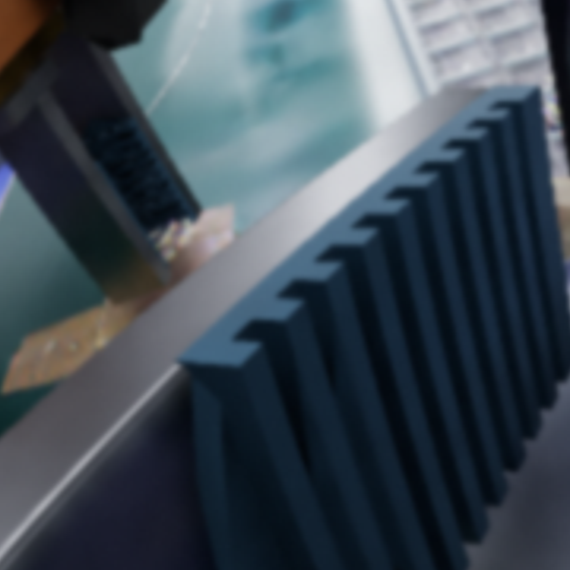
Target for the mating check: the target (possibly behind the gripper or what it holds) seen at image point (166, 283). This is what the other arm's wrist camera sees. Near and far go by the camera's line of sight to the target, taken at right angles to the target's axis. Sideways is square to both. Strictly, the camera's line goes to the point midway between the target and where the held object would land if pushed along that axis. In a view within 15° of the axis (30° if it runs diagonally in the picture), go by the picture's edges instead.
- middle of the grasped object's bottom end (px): x=156, y=253
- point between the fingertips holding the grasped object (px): x=156, y=254
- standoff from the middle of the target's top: 10.0 mm
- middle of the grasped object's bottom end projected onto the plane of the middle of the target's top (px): x=167, y=279
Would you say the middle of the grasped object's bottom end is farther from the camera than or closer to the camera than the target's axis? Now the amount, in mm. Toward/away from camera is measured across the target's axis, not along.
Can't tell exactly from this view: somewhere between 0.0 mm and 10.0 mm farther. A closer look or another angle would help.
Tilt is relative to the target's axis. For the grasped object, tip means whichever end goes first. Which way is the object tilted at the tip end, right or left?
Right
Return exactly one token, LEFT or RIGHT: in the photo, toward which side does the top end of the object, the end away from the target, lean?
LEFT
